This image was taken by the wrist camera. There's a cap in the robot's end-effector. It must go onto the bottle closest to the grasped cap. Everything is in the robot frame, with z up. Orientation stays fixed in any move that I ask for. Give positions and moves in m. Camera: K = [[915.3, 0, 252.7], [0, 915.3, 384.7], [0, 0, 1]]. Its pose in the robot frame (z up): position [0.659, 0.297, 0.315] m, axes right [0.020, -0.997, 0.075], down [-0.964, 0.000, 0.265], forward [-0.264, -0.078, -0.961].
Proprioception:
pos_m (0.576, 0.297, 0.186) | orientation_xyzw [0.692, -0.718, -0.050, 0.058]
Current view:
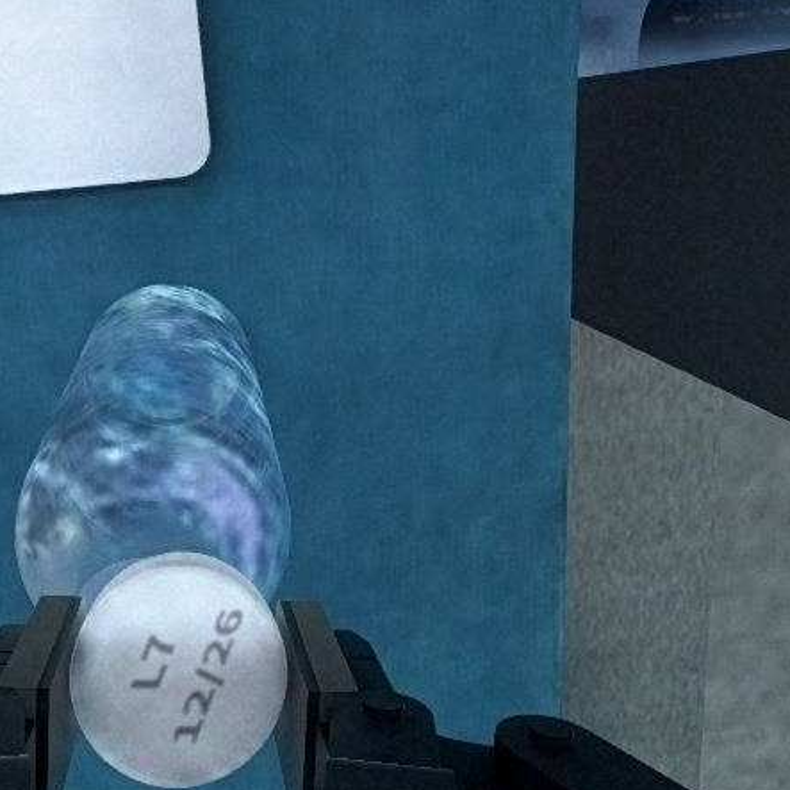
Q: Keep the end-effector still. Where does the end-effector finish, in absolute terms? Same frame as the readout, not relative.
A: (0.576, 0.297, 0.186)
